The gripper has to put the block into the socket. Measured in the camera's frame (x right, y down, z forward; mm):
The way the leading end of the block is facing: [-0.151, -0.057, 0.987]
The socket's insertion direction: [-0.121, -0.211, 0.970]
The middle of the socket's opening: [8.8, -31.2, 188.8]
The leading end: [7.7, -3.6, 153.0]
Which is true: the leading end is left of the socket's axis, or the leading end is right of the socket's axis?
left

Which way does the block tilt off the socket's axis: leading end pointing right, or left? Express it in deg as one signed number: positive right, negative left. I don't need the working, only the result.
-2

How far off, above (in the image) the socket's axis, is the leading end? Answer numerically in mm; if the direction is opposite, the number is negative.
-19.3

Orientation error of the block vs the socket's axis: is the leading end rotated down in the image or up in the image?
down
